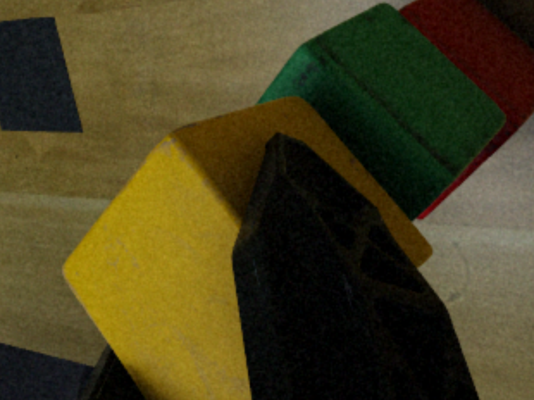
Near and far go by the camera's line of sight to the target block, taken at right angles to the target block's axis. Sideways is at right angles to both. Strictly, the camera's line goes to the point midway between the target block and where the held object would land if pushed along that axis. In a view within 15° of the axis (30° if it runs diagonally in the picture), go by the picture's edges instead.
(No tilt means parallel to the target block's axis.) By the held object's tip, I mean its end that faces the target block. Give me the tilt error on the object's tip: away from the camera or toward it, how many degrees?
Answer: Away from the camera, 7°
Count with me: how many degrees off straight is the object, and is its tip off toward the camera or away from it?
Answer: 7 degrees, away from the camera.
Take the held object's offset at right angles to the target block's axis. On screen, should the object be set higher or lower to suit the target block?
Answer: higher
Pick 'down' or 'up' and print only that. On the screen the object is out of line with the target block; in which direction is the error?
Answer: down
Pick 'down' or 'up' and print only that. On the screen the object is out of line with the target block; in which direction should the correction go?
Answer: up
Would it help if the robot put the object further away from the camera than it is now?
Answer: No
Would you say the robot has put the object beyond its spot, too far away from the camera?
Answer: Yes
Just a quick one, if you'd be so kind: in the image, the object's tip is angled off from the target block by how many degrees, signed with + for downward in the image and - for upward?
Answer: +7°
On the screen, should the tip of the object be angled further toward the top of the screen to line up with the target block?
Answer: Yes
